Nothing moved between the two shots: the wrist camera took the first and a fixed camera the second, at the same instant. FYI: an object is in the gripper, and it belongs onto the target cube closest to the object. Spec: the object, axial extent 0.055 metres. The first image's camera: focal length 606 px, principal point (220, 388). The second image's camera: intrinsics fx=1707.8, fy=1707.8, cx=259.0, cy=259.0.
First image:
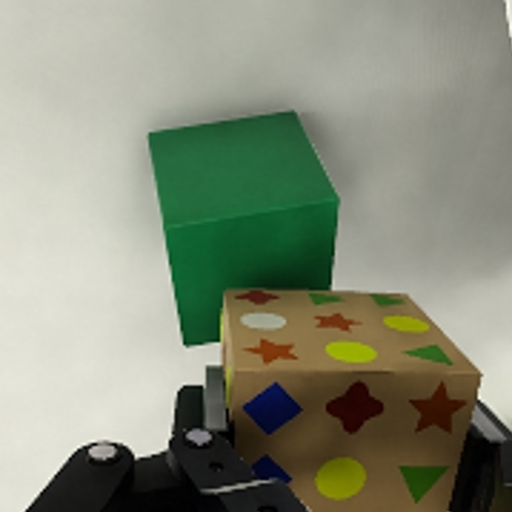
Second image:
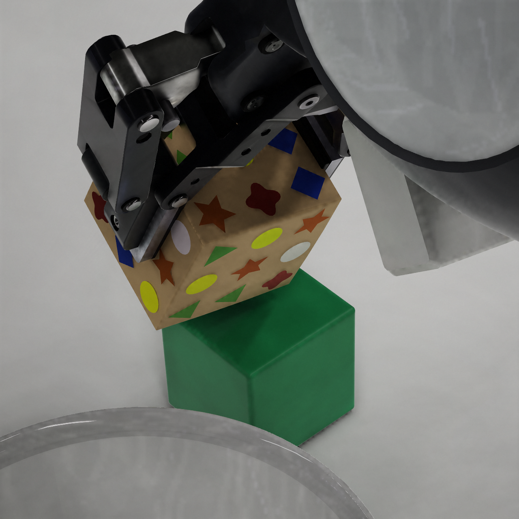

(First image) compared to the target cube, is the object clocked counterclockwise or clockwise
clockwise
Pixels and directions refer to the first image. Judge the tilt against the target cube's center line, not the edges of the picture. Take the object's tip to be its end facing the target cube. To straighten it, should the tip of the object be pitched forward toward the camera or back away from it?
The tip should be pitched forward toward the camera.
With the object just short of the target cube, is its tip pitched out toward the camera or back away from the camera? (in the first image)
Back away from the camera
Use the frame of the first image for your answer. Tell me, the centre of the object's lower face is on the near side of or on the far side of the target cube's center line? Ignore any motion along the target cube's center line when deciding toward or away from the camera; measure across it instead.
Far side
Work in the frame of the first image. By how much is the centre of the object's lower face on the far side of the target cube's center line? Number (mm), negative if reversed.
24
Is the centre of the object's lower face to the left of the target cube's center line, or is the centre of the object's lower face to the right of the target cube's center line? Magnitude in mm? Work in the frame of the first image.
Right, 6 mm
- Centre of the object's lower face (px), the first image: (306, 372)
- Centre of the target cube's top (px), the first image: (255, 281)
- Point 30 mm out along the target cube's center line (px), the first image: (277, 355)
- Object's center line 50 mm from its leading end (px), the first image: (338, 465)
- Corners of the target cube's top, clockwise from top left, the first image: (162, 226), (342, 196), (329, 325), (183, 350)
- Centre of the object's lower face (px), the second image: (185, 246)
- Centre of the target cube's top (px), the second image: (256, 305)
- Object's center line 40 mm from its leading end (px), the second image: (221, 179)
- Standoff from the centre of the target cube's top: 20 mm
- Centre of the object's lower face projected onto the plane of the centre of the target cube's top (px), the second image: (189, 288)
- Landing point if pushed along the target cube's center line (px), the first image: (291, 327)
